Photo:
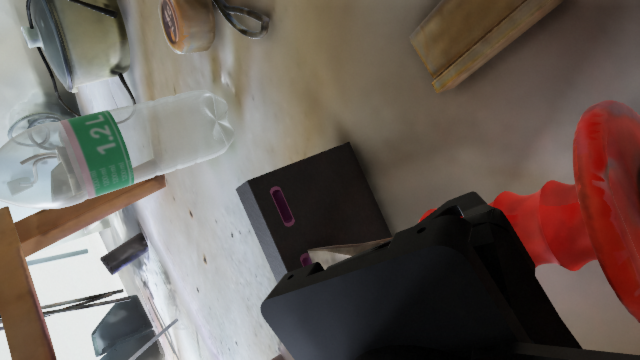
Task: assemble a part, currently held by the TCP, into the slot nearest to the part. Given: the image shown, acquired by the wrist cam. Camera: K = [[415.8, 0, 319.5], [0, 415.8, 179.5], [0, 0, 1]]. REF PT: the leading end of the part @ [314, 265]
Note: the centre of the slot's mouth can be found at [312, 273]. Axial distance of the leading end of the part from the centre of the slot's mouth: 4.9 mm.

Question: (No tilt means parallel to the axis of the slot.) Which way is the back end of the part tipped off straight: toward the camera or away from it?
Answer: The back end is tipped away from the camera.

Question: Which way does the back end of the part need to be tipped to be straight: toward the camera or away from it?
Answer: The back end needs to be tipped toward the camera.

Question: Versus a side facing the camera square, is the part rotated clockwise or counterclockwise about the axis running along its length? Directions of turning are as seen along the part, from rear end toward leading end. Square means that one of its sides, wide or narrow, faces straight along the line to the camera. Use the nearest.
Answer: counterclockwise

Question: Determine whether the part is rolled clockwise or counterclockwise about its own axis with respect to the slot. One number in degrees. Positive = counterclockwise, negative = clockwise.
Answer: -1.0

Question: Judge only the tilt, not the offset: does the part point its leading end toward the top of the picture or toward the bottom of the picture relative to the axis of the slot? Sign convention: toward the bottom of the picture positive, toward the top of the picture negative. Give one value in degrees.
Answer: +0.6
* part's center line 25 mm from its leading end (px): [335, 262]
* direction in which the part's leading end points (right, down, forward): [-0.58, 0.25, 0.78]
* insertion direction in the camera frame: [-0.47, 0.24, 0.85]
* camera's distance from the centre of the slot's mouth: 29.8 cm
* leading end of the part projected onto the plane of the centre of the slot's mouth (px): [310, 266]
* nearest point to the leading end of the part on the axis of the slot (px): [315, 273]
